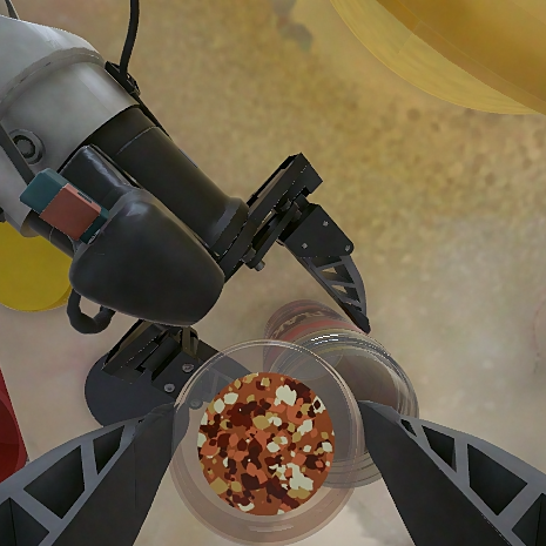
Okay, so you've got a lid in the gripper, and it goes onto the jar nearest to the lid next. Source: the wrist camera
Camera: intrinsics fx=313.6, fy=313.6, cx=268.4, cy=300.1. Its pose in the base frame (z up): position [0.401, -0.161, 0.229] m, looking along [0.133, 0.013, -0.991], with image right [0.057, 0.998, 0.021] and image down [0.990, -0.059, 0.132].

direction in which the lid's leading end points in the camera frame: [-0.02, 0.11, 0.99]
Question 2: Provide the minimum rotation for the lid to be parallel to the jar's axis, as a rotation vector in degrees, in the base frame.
[1, 14, 0]
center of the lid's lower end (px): (265, 430)
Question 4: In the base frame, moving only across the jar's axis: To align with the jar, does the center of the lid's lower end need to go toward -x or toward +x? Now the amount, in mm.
3.4 mm +x
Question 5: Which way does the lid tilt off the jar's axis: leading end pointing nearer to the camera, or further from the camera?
further
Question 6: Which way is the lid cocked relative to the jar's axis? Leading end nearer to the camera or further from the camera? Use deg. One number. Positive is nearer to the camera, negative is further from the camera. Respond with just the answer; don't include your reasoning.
-13.4
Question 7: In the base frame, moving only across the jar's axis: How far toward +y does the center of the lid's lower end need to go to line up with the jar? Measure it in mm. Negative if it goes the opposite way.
31.1
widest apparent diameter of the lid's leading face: 191 px
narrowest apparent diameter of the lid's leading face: 183 px
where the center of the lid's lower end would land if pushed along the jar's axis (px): (265, 419)
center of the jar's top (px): (346, 422)
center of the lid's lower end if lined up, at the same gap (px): (352, 433)
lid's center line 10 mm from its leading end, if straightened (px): (266, 447)
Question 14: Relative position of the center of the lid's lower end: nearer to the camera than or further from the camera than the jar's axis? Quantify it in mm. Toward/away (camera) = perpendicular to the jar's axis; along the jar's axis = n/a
9.7 mm nearer
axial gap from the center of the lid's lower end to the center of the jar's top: 8.1 mm
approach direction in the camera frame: [-0.02, -0.13, 0.99]
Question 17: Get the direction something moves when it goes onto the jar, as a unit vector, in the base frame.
[0.00, 0.00, -1.00]
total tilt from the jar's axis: 13.9 degrees
